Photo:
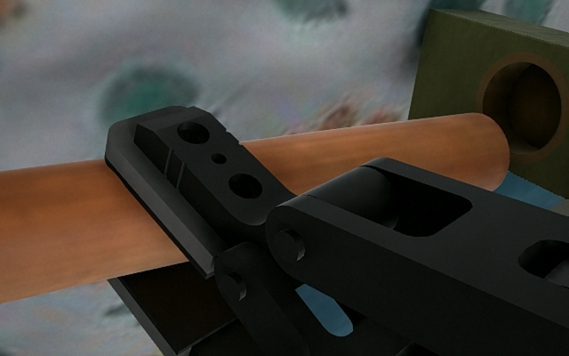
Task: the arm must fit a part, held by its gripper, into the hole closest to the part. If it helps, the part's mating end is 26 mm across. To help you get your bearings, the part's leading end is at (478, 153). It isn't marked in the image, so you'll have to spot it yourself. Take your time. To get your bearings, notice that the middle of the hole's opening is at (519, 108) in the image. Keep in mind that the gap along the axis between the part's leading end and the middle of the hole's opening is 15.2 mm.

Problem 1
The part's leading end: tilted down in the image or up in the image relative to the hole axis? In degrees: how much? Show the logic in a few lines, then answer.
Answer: Leading end at (478, 153)
50 mm back along its center line: (352, 175)
If it were straight, that would be at (351, 172)
The difference has a component of 2.4 px down in the image
At about 3.71 px/mm, that's 2.4 / 3.71 = 0.6 mm
Its back end leans asin(0.6 / 50) = 1° that way, so its leading end points up in the image
Answer: up, 1°
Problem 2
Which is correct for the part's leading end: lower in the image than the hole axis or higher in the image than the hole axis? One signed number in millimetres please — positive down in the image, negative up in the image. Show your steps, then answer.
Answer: Leading end at (478, 153), hole at (519, 108)
Gap along the axis ≈ 15.2 mm
Pushed straight in, it lands at (510, 148)
Its miss has a component of 38.2 px down in the image
Scale that way ≈ 3.14 px/mm
Offset = 38.2 / 3.14 = 12.2 mm
Answer: 12.2
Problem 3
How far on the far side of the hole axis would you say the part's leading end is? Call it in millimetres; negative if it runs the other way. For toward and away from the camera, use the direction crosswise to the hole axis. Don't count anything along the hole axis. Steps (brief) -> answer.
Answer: Leading end at (478, 153), hole at (519, 108)
Gap along the axis ≈ 15.2 mm
Pushed straight in, it lands at (510, 148)
Its miss has a component of 13.6 px farther from the camera
Scale that way ≈ 2.61 px/mm
Offset = 13.6 / 2.61 = 5.2 mm
Answer: 5.2
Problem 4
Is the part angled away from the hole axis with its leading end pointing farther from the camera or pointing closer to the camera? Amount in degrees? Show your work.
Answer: Leading end at (478, 153)
50 mm back along its center line: (352, 175)
If it were straight, that would be at (351, 172)
The difference has a component of 0.6 px closer to the camera
At about 2.27 px/mm, that's 0.6 / 2.27 = 0.3 mm
Its back end leans asin(0.3 / 50) = 0° that way
Answer: 0°
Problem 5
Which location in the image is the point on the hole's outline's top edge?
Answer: (513, 61)
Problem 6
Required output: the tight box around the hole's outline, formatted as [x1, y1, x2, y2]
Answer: [482, 61, 561, 154]
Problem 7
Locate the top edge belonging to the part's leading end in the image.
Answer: (472, 111)
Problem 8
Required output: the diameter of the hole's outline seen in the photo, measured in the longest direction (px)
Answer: 92 px
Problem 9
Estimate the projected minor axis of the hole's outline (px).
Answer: 79 px
